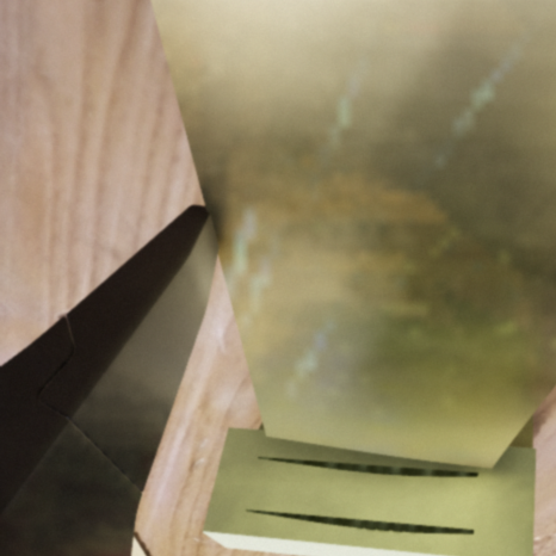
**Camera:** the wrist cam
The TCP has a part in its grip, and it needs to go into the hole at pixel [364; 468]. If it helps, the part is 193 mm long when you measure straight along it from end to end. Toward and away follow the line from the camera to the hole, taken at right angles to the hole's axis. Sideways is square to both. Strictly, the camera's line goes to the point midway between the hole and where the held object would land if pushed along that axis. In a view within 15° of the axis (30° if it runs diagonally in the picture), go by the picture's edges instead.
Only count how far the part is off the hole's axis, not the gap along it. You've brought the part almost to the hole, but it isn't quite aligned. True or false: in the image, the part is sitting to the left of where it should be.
False
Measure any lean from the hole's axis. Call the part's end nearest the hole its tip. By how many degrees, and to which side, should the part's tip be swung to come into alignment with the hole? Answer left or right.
10 degrees, right
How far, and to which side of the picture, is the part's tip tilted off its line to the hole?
10° to the left
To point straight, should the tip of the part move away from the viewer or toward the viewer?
toward
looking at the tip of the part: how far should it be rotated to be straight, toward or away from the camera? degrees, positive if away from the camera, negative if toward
-8°
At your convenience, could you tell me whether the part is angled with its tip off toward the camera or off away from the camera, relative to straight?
Away
